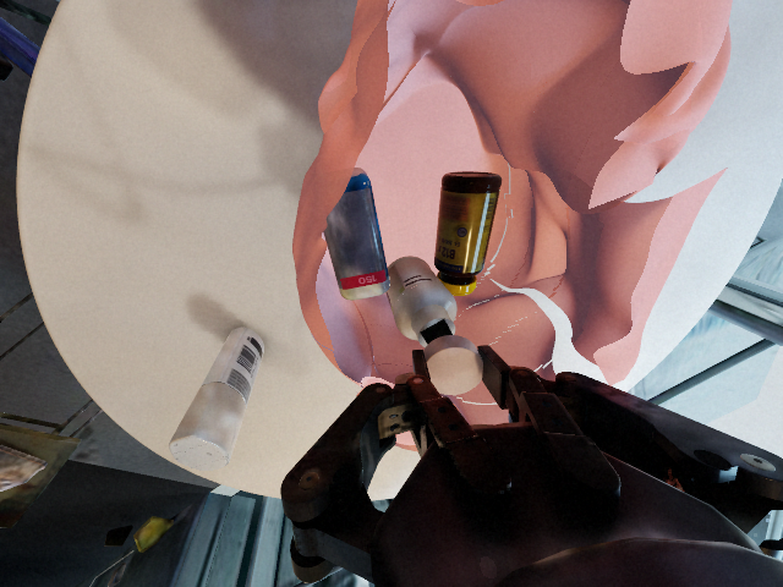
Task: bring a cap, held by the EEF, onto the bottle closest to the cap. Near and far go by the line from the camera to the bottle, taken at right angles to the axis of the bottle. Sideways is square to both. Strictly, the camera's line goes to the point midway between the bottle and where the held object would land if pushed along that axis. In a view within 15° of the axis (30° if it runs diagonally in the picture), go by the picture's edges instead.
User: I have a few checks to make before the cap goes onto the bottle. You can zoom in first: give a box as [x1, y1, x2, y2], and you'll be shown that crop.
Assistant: [380, 280, 510, 410]
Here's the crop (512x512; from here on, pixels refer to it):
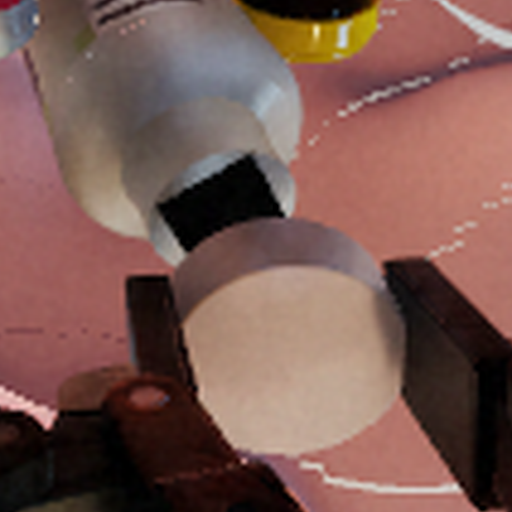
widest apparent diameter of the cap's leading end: 227 px
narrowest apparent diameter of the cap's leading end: 180 px
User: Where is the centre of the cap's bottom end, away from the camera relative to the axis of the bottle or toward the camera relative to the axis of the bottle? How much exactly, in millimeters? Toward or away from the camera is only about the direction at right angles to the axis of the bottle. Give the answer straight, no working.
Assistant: toward, 0.6 mm
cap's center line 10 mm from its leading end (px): (284, 352)
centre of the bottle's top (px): (223, 213)
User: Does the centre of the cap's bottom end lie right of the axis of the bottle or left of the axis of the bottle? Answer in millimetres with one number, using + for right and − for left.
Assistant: -0.8
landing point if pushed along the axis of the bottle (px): (218, 213)
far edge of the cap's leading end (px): (312, 392)
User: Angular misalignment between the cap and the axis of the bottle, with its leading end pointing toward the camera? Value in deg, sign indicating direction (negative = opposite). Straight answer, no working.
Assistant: -13
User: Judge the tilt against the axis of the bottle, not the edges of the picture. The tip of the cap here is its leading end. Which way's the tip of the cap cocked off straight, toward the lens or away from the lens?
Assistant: Away
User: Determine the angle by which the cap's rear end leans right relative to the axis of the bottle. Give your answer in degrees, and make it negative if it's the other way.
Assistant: -8
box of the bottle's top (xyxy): [148, 150, 297, 270]
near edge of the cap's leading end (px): (230, 227)
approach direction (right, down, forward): [-0.20, -0.51, 0.83]
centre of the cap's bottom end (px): (272, 312)
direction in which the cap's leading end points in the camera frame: [0.03, -0.39, 0.92]
